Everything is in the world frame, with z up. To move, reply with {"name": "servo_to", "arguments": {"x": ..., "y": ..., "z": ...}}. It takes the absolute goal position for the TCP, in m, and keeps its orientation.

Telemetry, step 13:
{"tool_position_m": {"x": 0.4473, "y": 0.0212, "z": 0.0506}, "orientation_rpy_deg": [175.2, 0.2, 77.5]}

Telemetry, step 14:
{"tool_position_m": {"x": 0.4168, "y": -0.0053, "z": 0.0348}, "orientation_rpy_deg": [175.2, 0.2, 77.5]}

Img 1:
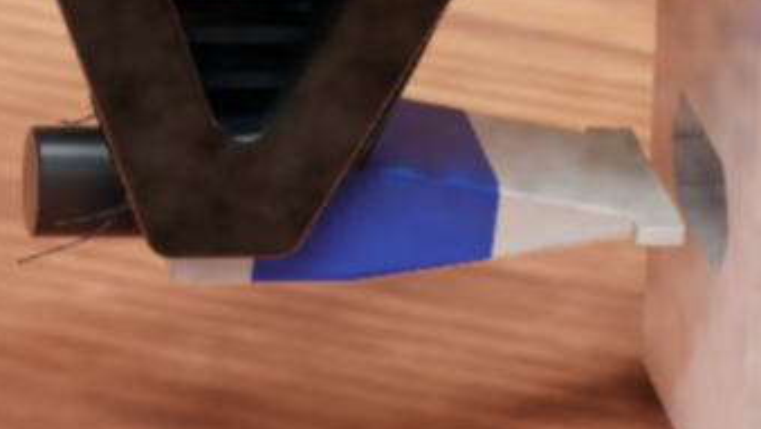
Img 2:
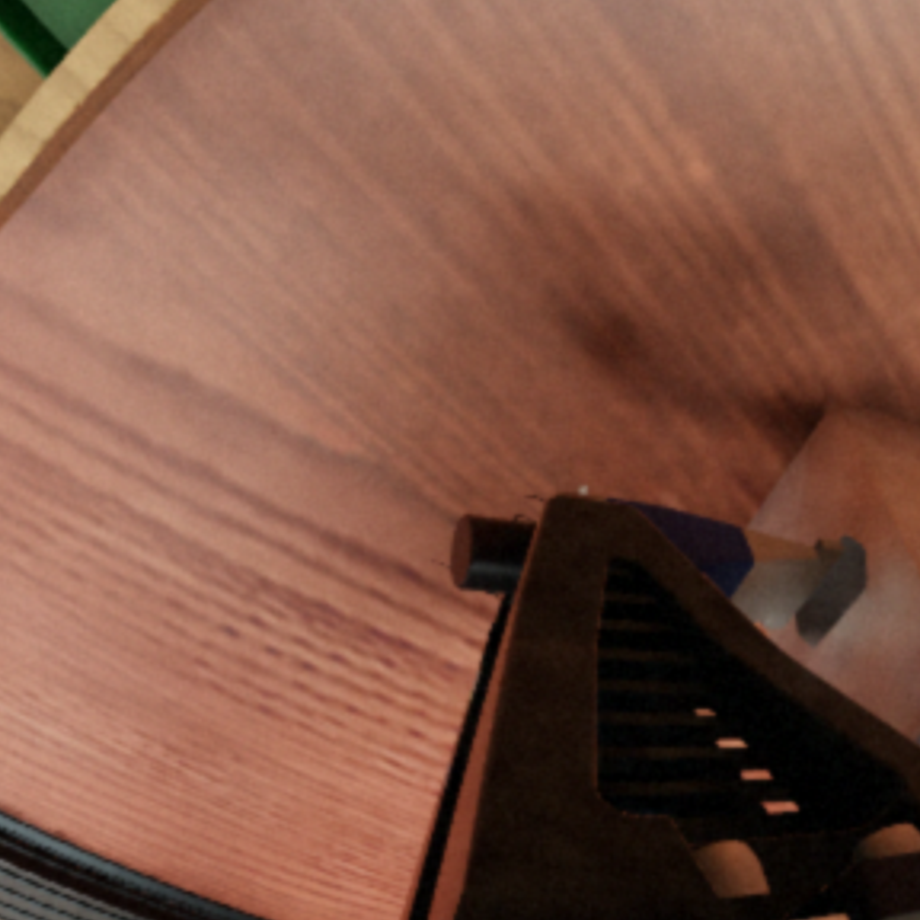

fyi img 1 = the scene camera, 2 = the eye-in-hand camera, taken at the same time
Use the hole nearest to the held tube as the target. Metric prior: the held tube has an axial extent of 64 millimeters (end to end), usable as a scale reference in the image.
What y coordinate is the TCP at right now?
-0.0053
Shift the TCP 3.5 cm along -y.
{"name": "servo_to", "arguments": {"x": 0.4168, "y": -0.0403, "z": 0.0348}}
